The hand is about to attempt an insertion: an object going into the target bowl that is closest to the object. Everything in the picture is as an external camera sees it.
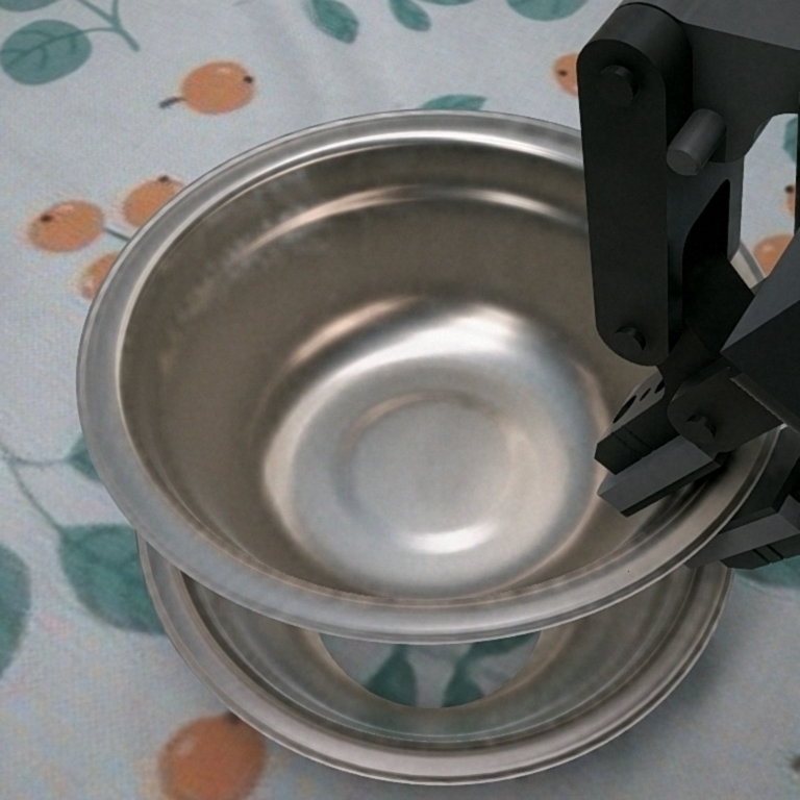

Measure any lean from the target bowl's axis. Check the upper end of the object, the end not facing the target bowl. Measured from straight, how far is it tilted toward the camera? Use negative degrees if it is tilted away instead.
-5.0°
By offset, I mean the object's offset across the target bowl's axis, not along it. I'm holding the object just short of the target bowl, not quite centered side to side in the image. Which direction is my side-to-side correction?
Rightward.
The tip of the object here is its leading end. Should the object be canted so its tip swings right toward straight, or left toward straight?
Left
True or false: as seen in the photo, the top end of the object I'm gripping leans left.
True
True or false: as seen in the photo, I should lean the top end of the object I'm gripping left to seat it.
False
